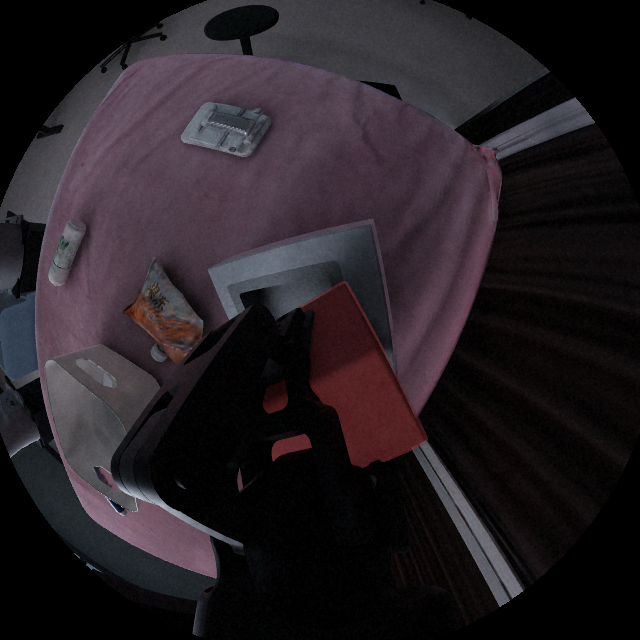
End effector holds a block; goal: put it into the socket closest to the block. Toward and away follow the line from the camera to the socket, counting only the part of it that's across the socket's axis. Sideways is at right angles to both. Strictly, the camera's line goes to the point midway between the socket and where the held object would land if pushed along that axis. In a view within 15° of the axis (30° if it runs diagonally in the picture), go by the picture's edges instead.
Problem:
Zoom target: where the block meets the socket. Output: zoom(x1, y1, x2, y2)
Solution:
zoom(150, 170, 490, 510)
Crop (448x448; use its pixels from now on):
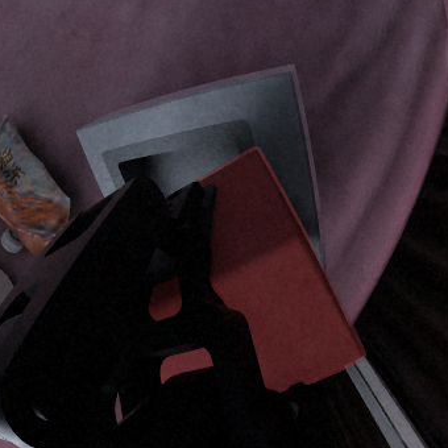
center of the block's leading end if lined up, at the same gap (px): (178, 229)
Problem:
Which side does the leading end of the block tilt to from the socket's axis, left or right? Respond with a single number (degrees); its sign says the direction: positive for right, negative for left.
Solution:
-15
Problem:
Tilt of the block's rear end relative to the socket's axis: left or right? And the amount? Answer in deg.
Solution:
right, 15°
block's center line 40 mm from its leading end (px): (235, 293)
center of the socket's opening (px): (190, 210)
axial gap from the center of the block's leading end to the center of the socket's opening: 18.5 mm
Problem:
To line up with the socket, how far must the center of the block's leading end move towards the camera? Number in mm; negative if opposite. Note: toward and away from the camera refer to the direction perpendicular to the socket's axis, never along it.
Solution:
-10.8
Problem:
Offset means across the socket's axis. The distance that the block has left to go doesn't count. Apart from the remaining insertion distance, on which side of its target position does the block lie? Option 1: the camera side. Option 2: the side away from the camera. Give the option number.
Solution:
1
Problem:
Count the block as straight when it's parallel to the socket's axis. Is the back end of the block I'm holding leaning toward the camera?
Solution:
Yes.
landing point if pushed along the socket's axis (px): (236, 216)
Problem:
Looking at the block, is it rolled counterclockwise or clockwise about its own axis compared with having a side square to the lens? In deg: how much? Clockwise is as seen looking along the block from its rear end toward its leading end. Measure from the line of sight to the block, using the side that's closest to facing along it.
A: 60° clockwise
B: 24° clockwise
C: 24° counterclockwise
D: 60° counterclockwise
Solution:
C
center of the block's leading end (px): (227, 237)
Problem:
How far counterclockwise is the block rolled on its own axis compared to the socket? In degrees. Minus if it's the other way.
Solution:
+15
